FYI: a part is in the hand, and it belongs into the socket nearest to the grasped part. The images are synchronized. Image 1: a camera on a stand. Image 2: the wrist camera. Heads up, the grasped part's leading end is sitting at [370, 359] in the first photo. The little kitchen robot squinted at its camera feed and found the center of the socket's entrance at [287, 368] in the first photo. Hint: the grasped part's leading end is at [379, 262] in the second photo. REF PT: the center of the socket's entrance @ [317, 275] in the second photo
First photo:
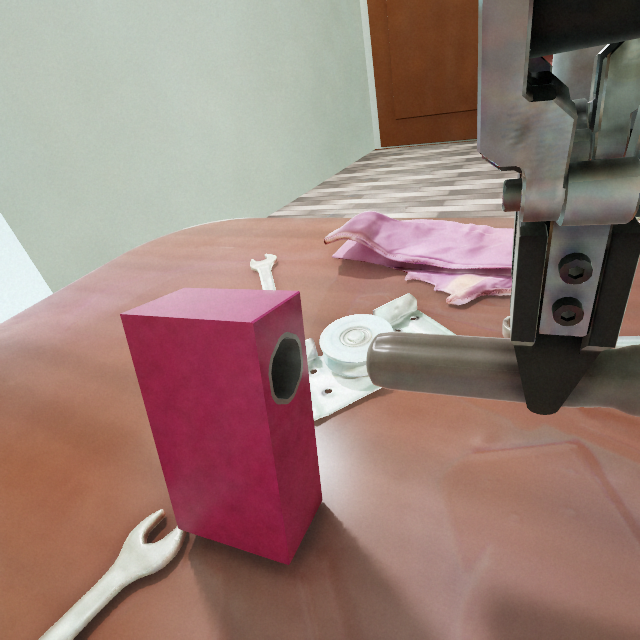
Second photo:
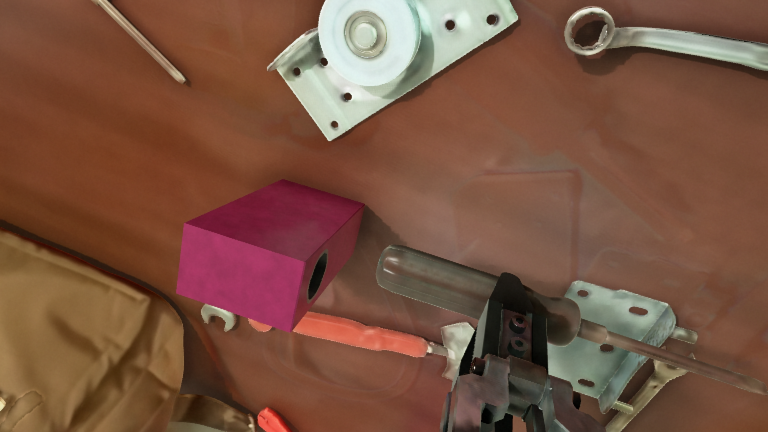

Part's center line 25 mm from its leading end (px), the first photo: [443, 365]
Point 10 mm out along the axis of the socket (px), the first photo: [313, 371]
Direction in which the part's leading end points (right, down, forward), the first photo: [-0.92, -0.04, 0.40]
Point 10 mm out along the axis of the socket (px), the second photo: [338, 282]
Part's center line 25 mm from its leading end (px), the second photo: [434, 280]
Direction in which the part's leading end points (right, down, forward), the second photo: [-0.95, -0.29, 0.14]
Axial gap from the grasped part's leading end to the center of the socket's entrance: 25.3 mm
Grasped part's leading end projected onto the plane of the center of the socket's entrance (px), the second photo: [325, 245]
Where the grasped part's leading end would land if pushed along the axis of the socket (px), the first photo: [305, 353]
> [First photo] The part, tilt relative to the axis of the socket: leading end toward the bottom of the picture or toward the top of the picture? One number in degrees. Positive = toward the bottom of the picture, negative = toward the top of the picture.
+1
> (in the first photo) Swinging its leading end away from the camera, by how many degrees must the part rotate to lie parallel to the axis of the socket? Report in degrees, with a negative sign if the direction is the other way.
-1
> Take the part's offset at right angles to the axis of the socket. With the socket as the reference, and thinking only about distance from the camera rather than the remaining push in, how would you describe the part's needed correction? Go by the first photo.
Closer to the camera
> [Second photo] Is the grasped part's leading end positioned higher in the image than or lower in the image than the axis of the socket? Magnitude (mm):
Higher, 13.9 mm
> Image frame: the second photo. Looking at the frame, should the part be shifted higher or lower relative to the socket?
Lower
